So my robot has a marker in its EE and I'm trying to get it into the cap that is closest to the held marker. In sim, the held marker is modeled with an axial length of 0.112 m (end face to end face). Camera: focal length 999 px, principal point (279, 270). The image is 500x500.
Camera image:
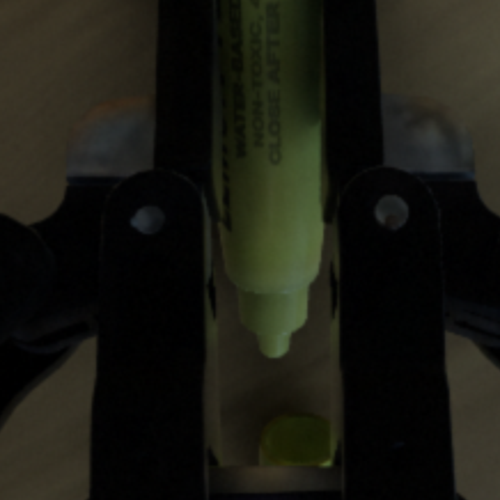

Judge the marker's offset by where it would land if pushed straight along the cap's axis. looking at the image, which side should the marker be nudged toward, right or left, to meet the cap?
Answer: right
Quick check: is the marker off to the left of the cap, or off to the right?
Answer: It's off to the left.
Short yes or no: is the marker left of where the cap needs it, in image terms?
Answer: Yes
